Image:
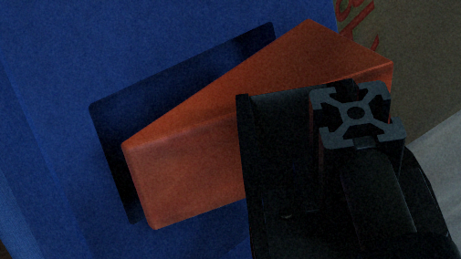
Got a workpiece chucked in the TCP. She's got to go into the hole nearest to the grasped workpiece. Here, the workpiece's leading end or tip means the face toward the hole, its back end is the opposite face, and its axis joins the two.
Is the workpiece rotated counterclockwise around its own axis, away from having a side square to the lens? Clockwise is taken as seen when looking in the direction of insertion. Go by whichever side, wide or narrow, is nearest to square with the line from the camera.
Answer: no
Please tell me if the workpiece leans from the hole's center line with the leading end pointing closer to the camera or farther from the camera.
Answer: closer
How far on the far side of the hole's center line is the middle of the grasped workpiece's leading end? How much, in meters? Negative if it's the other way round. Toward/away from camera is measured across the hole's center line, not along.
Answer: +0.0003
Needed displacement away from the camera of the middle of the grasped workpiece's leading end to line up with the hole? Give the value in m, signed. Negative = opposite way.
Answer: -0.0003
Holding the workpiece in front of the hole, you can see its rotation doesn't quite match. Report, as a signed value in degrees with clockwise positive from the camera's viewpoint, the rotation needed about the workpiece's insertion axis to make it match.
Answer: +10 degrees
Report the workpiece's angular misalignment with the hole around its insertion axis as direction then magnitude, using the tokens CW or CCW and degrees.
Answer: CCW 10
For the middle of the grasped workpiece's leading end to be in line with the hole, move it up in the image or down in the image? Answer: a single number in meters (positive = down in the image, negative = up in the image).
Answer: -0.0001
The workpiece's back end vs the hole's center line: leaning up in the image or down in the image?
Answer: down
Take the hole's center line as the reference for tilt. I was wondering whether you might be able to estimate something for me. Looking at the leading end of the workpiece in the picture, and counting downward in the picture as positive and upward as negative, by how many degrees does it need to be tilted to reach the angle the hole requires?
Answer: +20°
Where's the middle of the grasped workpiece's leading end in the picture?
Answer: (228, 119)
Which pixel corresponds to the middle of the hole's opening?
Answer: (206, 115)
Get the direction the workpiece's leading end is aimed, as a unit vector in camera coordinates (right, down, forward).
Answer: [-0.70, -0.50, 0.50]
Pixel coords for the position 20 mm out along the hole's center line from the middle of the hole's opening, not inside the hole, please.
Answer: (261, 125)
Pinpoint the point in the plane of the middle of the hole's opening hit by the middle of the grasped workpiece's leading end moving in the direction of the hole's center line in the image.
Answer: (207, 116)
